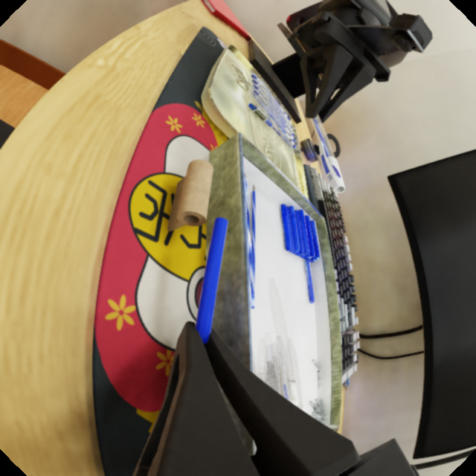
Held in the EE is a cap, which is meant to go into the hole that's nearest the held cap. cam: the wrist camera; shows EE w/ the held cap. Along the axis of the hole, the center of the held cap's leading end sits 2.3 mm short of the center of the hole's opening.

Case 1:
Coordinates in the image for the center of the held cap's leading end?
(221, 220)
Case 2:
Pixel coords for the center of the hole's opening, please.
(191, 219)
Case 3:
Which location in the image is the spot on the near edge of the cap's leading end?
(222, 217)
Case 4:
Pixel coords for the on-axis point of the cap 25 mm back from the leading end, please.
(212, 271)
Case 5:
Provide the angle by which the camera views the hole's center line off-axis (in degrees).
61
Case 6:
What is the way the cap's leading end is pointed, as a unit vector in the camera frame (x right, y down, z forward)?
[0.13, -0.91, 0.39]
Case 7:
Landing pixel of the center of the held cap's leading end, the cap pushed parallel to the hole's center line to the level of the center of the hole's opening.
(221, 216)
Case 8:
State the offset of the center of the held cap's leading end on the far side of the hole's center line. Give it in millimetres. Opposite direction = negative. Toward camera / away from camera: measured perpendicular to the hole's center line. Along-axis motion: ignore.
-6.3
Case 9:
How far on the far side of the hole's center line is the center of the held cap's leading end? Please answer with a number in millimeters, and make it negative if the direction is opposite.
-6.3
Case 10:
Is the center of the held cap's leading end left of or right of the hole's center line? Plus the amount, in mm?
14.7 mm right
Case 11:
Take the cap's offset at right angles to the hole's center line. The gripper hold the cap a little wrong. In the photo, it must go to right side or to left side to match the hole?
Left side
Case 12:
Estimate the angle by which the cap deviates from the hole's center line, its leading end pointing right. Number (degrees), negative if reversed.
5
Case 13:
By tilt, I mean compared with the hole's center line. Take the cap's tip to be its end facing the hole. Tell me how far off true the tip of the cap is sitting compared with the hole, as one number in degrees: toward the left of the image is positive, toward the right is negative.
-5°
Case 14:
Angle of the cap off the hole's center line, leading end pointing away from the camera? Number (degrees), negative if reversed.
-4
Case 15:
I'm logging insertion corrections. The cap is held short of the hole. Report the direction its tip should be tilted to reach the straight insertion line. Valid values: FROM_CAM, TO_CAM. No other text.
FROM_CAM
